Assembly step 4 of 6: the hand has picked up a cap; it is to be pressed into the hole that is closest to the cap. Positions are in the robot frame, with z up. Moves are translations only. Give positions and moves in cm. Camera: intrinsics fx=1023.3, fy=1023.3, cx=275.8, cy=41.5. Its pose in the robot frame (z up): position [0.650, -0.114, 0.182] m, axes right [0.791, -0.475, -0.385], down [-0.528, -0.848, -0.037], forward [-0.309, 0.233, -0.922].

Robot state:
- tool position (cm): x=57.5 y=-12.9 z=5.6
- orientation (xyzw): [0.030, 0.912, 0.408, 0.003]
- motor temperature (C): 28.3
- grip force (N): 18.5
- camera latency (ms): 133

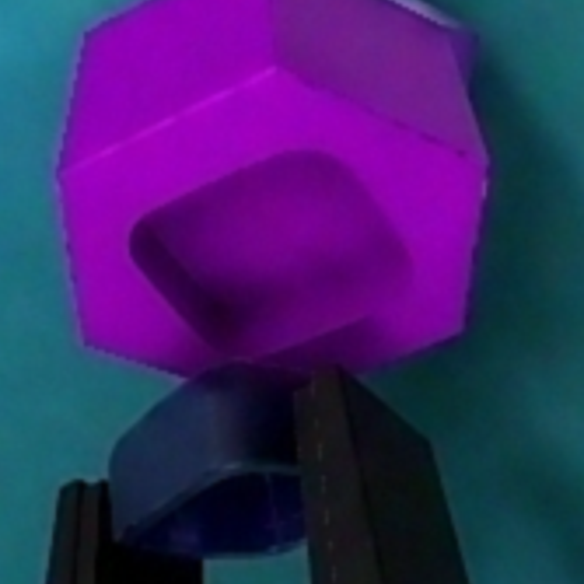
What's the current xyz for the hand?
x=57.5 y=-12.9 z=5.6
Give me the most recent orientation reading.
[0.030, 0.912, 0.408, 0.003]
